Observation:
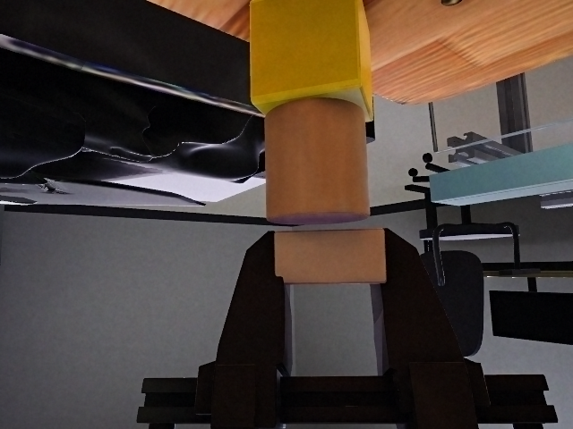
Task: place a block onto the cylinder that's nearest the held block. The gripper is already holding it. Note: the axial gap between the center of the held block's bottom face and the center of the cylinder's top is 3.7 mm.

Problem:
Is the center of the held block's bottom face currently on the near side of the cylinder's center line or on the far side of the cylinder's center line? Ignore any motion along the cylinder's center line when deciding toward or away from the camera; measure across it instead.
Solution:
far side
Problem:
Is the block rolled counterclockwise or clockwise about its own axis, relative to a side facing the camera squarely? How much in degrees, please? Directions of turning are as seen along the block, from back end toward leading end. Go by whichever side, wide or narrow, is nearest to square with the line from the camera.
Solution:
0 degrees
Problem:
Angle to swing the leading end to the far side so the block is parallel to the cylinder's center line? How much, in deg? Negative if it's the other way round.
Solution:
-3
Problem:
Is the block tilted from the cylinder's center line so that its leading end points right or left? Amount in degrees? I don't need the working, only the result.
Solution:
0 degrees
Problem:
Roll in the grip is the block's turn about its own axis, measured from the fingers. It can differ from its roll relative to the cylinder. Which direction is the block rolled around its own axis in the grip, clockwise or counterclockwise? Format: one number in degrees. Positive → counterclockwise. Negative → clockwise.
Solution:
2
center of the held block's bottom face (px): (328, 235)
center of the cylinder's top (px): (317, 219)
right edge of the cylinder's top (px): (370, 217)
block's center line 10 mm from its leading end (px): (329, 268)
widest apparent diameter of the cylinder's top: 104 px
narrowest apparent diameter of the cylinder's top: 12 px
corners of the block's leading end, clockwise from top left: (273, 230), (384, 227), (373, 239), (285, 241)
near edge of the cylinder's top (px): (316, 213)
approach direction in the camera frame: [-0.02, -0.99, 0.13]
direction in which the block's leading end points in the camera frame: [-0.01, -0.99, 0.17]
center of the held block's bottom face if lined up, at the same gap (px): (318, 233)
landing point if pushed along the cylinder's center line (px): (328, 223)
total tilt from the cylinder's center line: 3 degrees
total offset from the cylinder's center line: 11.2 mm
